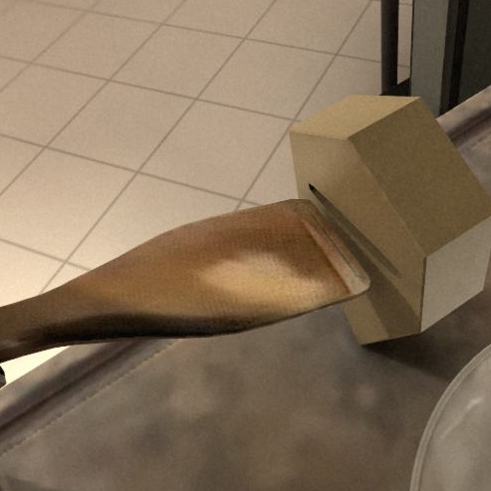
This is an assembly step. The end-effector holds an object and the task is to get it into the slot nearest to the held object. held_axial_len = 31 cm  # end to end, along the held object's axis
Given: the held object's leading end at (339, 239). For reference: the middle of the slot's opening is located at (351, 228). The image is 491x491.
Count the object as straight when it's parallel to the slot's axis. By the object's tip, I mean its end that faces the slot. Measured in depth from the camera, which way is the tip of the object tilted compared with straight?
Away from the camera
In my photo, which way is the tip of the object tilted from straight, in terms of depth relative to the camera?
Away from the camera
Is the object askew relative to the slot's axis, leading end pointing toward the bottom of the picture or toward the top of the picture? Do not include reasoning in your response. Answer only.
Down
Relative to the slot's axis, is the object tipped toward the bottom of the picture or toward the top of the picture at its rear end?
Up
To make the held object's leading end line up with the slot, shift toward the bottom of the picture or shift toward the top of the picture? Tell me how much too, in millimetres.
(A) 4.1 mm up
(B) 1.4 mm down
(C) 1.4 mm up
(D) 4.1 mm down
C
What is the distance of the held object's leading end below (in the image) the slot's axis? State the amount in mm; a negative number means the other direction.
1.4
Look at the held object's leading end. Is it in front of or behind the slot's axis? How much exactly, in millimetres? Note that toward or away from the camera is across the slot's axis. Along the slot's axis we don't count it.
Behind, 1.2 mm
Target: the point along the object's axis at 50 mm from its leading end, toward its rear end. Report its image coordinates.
(230, 270)
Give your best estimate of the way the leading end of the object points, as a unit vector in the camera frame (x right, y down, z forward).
[0.88, -0.23, 0.42]
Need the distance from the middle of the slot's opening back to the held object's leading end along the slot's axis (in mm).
6.9 mm
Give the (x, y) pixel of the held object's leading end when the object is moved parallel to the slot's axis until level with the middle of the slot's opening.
(352, 232)
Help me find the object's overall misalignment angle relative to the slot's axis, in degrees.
16°
